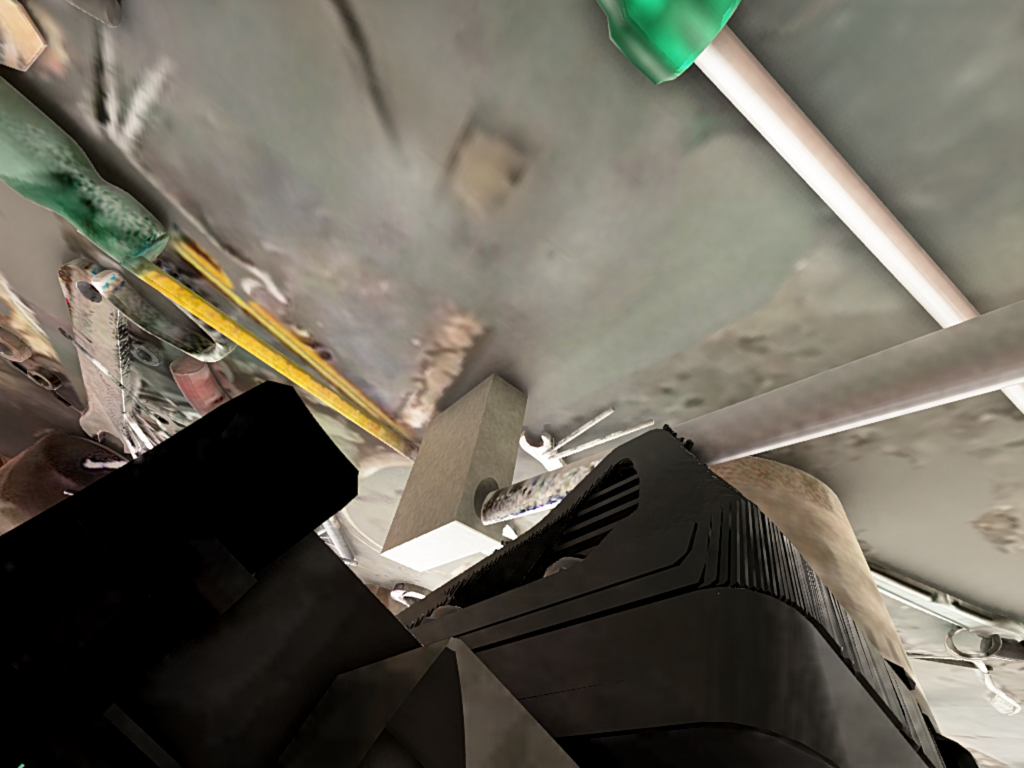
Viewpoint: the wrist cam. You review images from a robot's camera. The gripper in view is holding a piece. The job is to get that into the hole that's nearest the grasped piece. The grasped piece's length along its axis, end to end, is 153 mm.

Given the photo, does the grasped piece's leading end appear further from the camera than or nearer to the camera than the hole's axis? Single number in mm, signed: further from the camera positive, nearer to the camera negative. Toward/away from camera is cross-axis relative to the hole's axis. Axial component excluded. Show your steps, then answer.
Leading end at [488, 508], hole at [487, 498]
Gap along the axis ≈ 1.4 mm
Pushed straight in, it lands at [486, 509]
Its miss has a component of 5.0 px nearer to the camera
Scale that way ≈ 2.04 px/mm
Offset = 5.0 / 2.04 = 2.5 mm
Final answer: -2.5
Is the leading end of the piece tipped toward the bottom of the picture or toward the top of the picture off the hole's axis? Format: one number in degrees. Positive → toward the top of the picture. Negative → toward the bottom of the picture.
3
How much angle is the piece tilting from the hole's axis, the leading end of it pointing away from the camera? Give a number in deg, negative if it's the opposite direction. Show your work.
If it were straight, the piece would be seen about 40° from end-on
It's seen about 34° from end-on
Its tail end leans 40 - 34 = 6° nearer to the camera, so its leading end points further from the camera
Final answer: 6
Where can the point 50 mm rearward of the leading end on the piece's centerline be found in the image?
[581, 479]
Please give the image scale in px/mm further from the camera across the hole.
2.0
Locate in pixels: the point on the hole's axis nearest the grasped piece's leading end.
[489, 497]
